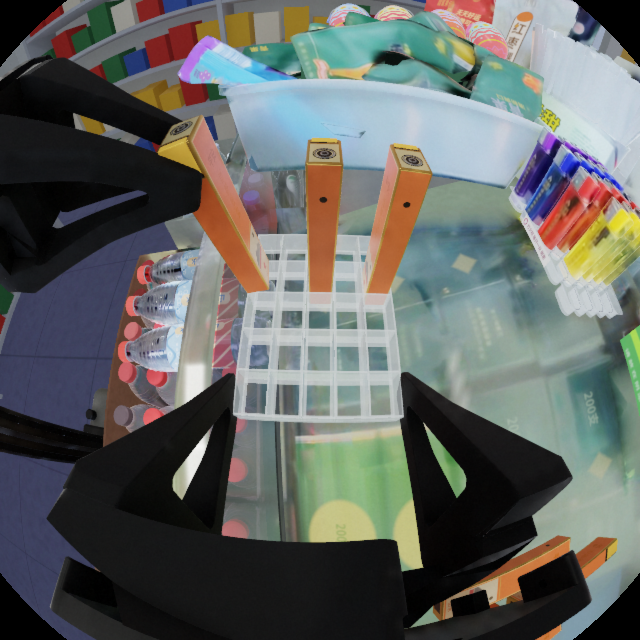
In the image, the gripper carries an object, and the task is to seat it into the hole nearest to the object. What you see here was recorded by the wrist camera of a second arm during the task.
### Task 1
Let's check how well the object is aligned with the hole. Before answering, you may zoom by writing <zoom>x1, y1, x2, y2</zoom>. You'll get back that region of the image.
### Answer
<zoom>150, 130, 360, 340</zoom>
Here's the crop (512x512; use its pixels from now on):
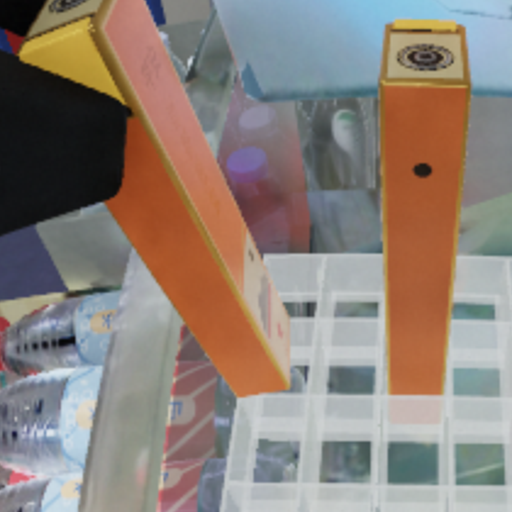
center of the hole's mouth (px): (279, 355)
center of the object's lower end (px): (264, 357)
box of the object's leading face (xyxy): [236, 317, 291, 400]
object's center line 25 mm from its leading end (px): (221, 282)
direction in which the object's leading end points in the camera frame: [0.11, 0.39, 0.91]
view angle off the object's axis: 37°
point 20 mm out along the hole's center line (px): (262, 291)
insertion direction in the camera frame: [-0.01, 0.46, 0.89]
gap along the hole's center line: 3.0 mm
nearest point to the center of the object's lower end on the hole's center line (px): (276, 346)
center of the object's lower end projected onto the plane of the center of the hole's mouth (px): (266, 366)

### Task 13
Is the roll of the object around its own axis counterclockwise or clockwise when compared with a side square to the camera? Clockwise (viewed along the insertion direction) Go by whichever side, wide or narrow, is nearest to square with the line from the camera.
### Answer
clockwise

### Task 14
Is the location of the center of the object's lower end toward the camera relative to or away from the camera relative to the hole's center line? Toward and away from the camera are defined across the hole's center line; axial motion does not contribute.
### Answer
toward

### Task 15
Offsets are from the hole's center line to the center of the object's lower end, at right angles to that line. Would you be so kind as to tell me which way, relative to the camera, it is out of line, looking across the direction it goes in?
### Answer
Toward the camera

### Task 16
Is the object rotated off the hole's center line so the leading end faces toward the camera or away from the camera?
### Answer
away

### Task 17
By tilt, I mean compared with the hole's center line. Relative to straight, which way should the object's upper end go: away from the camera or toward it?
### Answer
Its upper end should go away from the camera.

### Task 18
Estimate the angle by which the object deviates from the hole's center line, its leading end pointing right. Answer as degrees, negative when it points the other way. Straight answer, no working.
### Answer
8

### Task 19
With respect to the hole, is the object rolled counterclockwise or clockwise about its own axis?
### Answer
counterclockwise

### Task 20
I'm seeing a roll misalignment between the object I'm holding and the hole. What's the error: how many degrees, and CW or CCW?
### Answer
7° CCW
